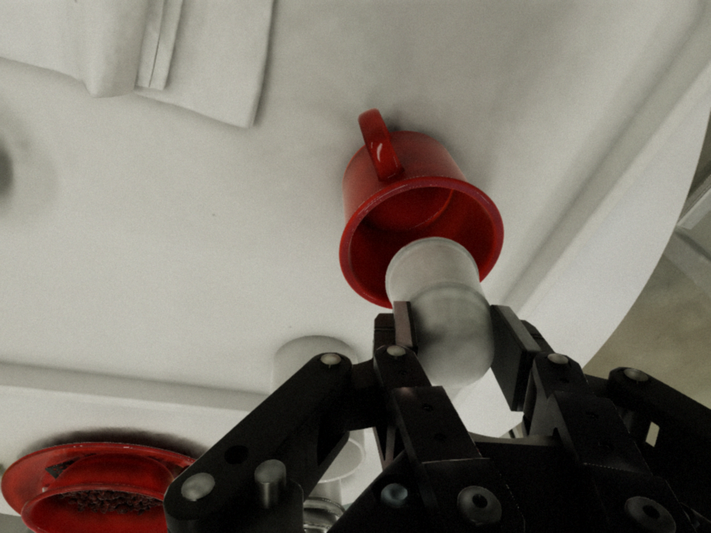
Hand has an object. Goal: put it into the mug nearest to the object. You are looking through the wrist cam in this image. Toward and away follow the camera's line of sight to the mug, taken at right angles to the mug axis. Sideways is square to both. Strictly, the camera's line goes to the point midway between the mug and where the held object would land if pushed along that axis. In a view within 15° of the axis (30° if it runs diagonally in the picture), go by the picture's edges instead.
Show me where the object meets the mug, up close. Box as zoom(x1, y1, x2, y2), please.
zoom(240, 120, 620, 500)
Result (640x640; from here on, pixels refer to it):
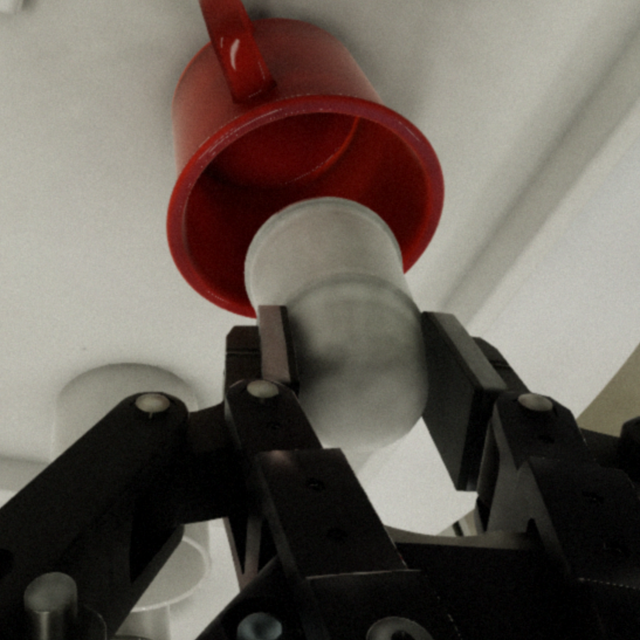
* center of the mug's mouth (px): (307, 224)
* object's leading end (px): (322, 270)
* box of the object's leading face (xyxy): [244, 196, 400, 340]
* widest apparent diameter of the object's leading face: 157 px
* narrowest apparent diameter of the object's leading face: 143 px
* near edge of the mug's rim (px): (272, 121)
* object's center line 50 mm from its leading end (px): (349, 352)
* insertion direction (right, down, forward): [-0.08, -0.62, 0.78]
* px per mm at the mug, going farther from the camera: 2.4
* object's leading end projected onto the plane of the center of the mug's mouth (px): (303, 213)
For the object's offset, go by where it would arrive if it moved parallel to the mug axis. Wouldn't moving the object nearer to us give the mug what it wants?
No
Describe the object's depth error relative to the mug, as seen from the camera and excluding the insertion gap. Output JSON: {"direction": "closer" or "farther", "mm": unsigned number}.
{"direction": "closer", "mm": 5.0}
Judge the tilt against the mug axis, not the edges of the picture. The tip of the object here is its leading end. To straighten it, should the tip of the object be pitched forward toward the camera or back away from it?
The tip should be pitched forward toward the camera.
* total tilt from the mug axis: 20°
